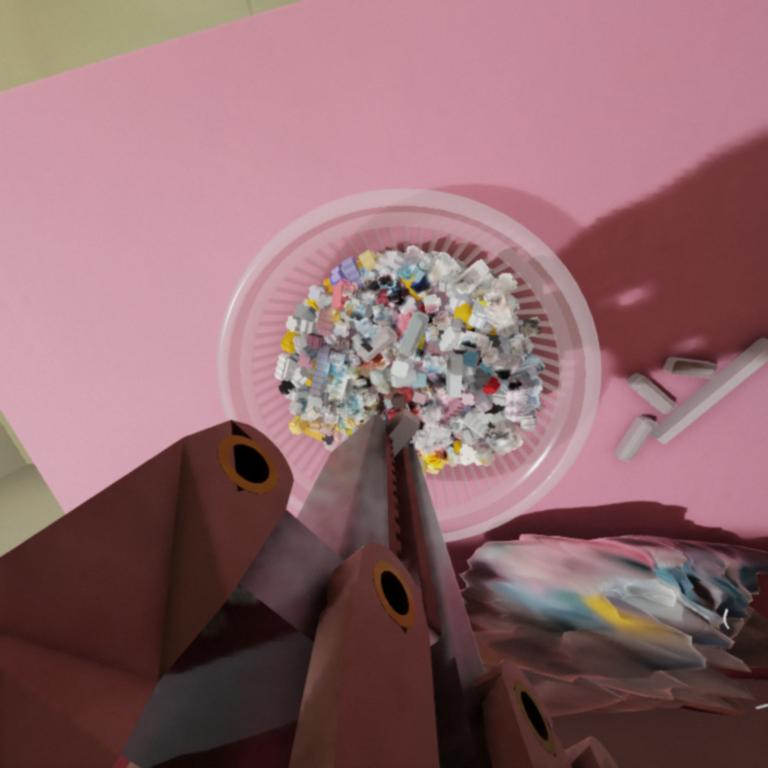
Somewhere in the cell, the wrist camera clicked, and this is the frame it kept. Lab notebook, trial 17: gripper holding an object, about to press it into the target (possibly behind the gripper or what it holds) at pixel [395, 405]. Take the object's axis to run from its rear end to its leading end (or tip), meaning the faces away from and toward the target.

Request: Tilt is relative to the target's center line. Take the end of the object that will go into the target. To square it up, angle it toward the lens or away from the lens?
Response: Toward the lens
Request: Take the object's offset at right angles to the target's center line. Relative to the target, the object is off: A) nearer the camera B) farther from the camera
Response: A
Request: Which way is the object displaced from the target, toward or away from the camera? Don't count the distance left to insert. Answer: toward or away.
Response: toward
